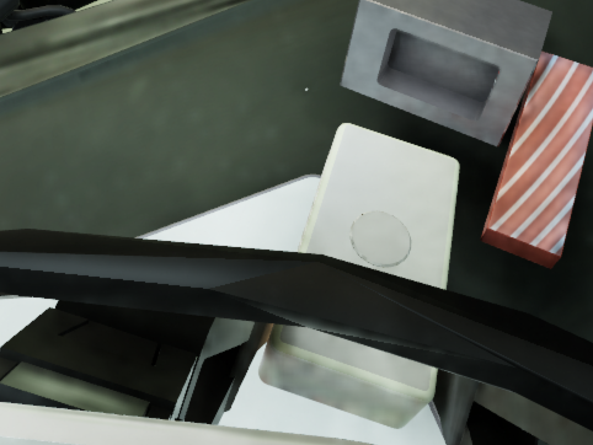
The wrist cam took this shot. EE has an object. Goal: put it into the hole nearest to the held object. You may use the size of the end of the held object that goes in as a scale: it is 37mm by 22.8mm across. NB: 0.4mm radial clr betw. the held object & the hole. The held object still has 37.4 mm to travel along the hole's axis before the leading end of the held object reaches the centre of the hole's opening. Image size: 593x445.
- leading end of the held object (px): (391, 160)
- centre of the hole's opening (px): (435, 75)
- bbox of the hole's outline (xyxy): [375, 26, 501, 122]
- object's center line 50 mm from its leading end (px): (355, 308)
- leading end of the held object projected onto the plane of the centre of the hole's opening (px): (424, 96)

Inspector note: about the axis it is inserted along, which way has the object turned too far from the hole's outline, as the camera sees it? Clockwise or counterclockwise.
clockwise

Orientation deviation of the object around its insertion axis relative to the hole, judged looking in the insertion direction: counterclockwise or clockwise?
clockwise

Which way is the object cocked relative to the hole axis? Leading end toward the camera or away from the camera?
toward

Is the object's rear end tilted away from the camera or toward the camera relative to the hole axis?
away

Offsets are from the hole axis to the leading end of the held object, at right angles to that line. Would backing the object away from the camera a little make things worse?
Yes

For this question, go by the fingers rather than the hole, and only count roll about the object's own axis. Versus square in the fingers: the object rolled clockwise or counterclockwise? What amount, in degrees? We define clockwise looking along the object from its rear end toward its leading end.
0°

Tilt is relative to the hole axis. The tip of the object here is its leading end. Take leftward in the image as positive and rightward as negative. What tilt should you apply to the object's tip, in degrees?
-10°
